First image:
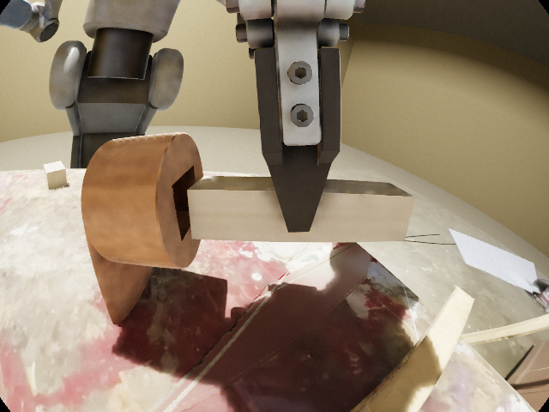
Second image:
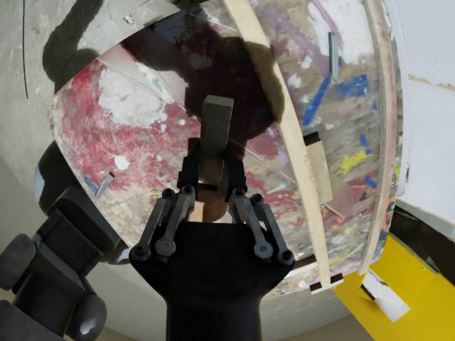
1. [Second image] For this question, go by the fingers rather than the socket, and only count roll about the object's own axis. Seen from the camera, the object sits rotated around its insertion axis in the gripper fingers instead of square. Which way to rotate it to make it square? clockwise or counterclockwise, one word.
counterclockwise
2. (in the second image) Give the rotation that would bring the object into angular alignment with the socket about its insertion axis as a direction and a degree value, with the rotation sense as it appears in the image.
anticlockwise 6 deg
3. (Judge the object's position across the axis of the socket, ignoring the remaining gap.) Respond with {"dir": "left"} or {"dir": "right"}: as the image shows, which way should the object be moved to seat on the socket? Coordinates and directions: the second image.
{"dir": "left"}
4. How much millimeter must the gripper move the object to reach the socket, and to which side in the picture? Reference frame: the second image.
5.2 mm to the left
